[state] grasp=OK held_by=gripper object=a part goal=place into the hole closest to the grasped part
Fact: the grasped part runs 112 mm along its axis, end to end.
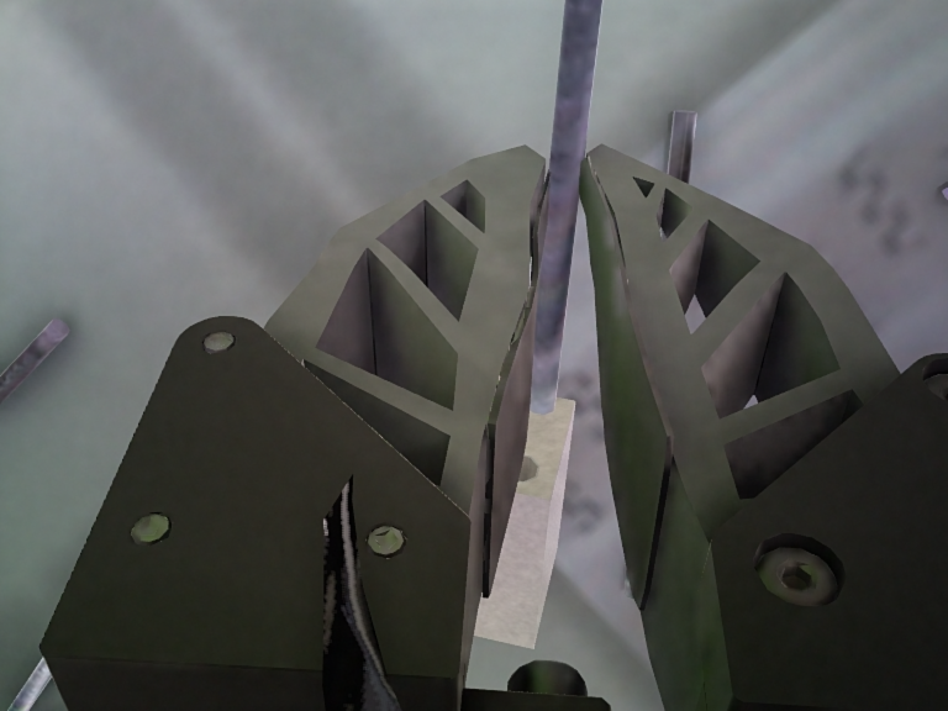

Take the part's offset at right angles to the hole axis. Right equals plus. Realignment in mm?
-2.6 mm
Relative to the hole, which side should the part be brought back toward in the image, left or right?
Left
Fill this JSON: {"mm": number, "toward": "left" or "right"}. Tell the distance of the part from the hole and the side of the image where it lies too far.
{"mm": 2.6, "toward": "right"}
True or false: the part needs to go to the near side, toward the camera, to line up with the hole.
False
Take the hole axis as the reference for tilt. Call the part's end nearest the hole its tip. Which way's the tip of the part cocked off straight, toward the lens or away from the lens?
Toward
